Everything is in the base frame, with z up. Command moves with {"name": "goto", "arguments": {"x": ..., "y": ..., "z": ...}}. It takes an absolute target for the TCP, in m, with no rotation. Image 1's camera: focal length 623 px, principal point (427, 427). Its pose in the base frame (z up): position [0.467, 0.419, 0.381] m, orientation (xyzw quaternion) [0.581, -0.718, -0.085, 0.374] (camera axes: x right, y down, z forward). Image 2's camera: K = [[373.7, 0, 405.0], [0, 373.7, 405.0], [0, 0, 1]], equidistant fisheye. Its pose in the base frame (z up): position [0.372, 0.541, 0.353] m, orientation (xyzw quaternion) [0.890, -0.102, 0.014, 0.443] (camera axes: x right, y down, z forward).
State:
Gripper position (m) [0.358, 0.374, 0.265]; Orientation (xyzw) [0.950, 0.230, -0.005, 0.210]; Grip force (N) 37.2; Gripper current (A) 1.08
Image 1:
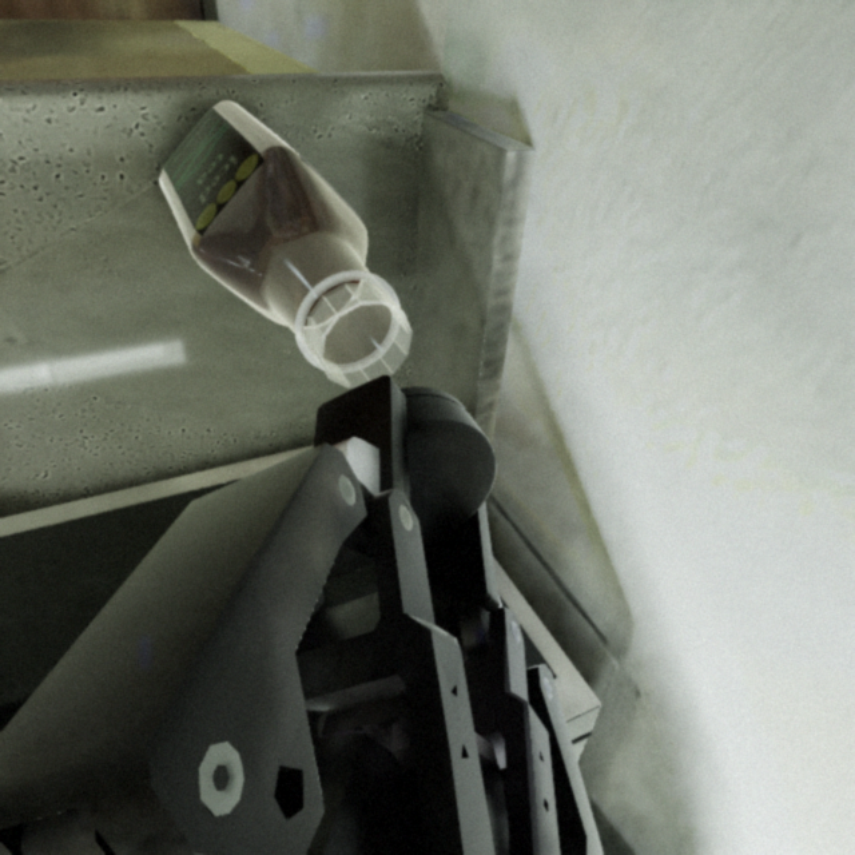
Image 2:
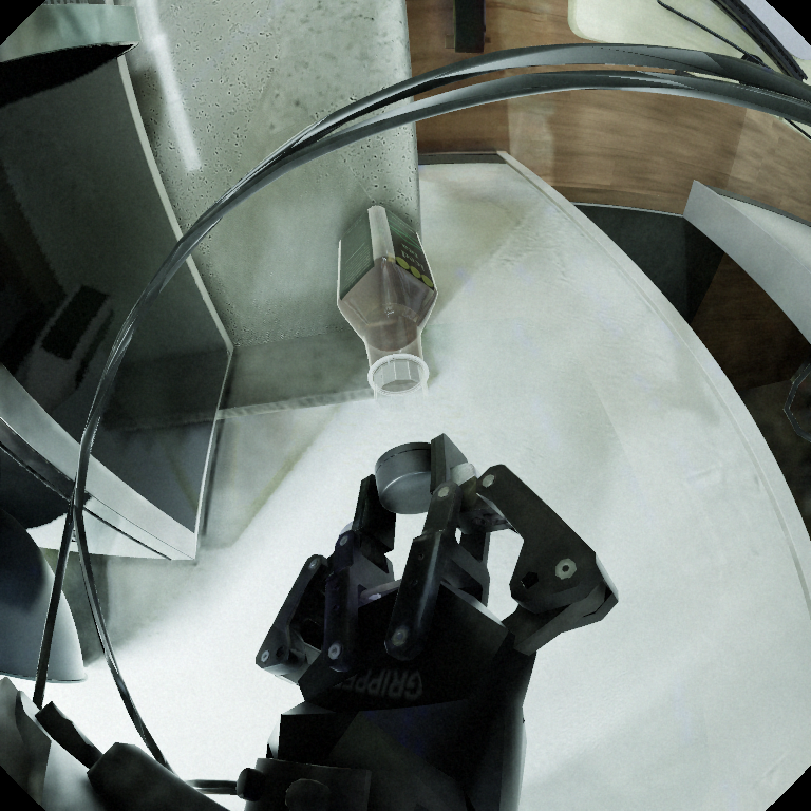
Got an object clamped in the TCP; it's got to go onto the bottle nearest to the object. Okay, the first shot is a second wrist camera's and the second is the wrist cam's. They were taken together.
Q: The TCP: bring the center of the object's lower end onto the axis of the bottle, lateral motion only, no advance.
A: {"name": "goto", "arguments": {"x": 0.357, "y": 0.363, "z": 0.265}}
